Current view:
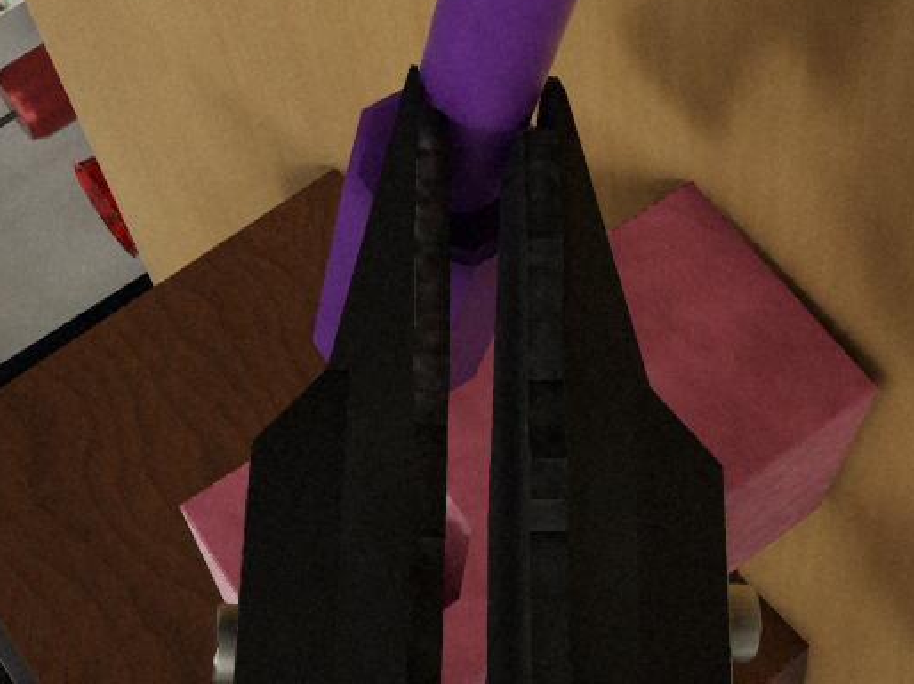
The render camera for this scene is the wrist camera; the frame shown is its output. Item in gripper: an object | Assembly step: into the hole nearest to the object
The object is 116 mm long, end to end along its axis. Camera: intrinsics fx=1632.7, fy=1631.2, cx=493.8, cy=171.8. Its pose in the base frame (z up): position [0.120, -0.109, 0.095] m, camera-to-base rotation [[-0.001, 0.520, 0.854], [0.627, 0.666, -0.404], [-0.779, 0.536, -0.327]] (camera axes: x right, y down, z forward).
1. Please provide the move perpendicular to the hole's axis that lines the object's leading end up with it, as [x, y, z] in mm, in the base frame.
[0.0, 8.7, 11.7]

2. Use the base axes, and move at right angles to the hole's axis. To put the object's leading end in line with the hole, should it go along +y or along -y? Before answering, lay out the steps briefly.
Move right ≈ -6.0 mm, along [0.00, 0.49, -0.87]
Move farther from the camera ≈ -13.3 mm, along [0.00, -0.87, -0.49]
y: -6.0 × 0.49 + -13.3 × -0.87 = 8.6 mm
=> +y

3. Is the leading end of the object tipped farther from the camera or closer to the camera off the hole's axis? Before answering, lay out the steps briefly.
Leading end at (399, 331)
50 mm back along its center line: (471, 107)
If it were straight, that would be at (370, 71)
The difference has a component of 44.1 px closer to the camera
At about 9.91 px/mm, that's 44.1 / 9.91 = 4.5 mm
Its tail end leans asin(4.5 / 50) = 5° that way, so its leading end points farther from the camera
=> farther

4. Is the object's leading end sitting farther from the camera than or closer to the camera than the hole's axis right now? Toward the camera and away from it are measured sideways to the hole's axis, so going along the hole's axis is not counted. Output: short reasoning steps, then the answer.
Leading end at (399, 331), hole at (378, 548)
Gap along the axis ≈ 31.2 mm
Pushed straight in, it lands at (411, 439)
Its miss has a component of 102.4 px farther from the camera
Scale that way ≈ 7.67 px/mm
Offset = 102.4 / 7.67 = 13.4 mm
=> farther

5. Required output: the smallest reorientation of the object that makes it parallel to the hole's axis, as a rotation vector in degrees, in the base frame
[0, 5, 9]

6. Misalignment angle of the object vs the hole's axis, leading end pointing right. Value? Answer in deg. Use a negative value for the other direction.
-9

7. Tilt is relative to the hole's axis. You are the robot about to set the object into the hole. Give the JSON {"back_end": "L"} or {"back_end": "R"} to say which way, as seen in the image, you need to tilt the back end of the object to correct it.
{"back_end": "L"}

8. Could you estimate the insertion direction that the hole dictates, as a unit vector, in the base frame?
[1.00, 0.00, 0.00]

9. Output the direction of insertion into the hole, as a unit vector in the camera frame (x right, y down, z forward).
[0.00, 0.52, 0.85]

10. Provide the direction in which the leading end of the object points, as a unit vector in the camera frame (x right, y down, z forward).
[-0.17, 0.46, 0.87]

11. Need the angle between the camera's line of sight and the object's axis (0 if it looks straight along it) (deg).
23°
